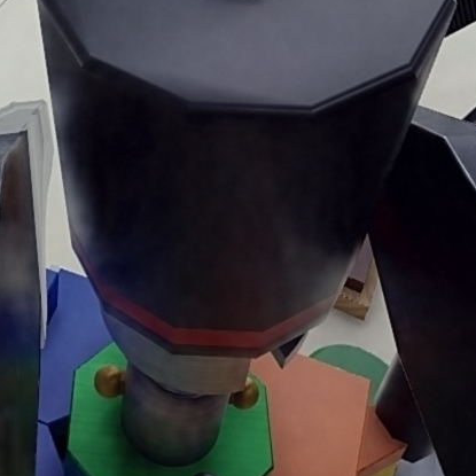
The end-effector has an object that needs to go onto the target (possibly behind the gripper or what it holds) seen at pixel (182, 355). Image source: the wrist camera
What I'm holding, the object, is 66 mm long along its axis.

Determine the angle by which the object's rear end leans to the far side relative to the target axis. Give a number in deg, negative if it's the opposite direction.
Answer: -11
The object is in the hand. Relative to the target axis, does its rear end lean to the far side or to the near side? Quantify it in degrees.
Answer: Near side, 11°
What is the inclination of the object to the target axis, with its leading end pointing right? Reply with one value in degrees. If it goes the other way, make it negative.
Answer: 3
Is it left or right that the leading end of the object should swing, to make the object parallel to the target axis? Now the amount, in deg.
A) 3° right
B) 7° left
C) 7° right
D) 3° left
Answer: D
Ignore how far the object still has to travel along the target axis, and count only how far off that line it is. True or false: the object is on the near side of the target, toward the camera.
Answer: False
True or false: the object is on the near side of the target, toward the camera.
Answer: False
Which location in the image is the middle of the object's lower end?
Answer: [205, 285]
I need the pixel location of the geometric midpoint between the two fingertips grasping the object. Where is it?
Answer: [205, 100]
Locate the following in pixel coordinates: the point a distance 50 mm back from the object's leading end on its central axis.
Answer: [231, 46]
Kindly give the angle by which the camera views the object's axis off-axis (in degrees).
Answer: 26°
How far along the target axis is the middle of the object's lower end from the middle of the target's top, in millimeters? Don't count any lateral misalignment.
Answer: 6.6 mm
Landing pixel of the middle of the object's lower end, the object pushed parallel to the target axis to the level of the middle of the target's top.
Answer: [199, 312]
